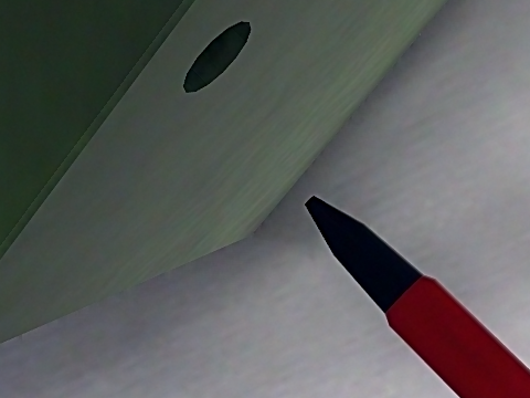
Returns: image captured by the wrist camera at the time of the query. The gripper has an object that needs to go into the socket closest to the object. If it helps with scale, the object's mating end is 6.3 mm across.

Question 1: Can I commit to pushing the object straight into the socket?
No. Shift the object 3.7 mm toward the top of the picture and 1.4 mm toward the viewer. Then guide it straight in.
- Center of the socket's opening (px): (217, 57)
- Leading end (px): (309, 200)
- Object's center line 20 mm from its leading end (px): (467, 357)
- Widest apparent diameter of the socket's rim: 94 px
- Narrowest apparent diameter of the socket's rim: 29 px
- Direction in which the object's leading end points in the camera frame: [-0.71, -0.70, 0.00]
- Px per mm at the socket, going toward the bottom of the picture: 11.3
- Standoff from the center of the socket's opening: 14.3 mm
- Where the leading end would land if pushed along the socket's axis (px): (192, 91)
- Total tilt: 2°
